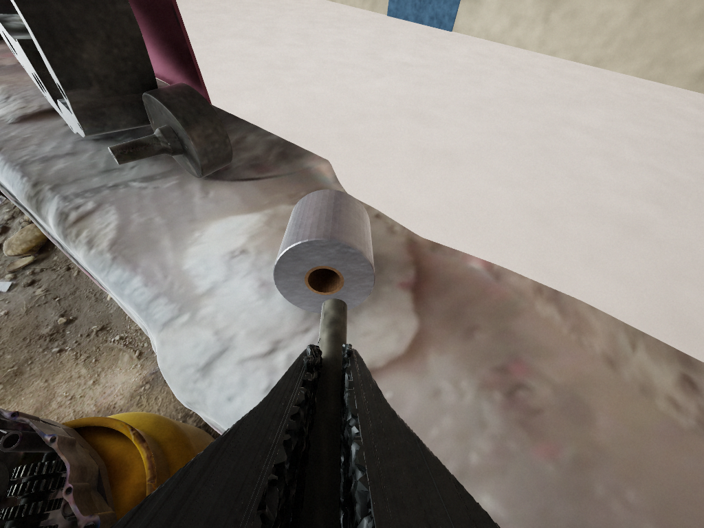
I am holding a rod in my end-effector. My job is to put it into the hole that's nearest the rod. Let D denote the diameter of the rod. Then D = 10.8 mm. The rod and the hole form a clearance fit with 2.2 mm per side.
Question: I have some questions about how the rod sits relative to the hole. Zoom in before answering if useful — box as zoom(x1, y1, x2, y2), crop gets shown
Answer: zoom(280, 240, 440, 400)
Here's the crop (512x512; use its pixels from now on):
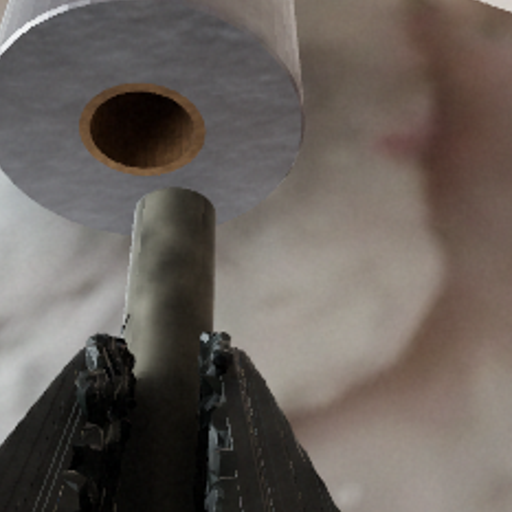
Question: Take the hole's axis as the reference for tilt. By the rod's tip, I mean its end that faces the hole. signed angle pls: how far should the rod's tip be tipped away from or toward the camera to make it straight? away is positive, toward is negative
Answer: +4°
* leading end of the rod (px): (176, 210)
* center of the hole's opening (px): (142, 131)
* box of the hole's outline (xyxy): [89, 91, 194, 168]
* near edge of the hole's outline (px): (145, 91)
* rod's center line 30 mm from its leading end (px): (162, 426)
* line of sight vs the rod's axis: 52°
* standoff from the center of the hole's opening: 14.4 mm
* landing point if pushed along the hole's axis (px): (180, 136)
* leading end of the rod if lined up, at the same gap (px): (134, 204)
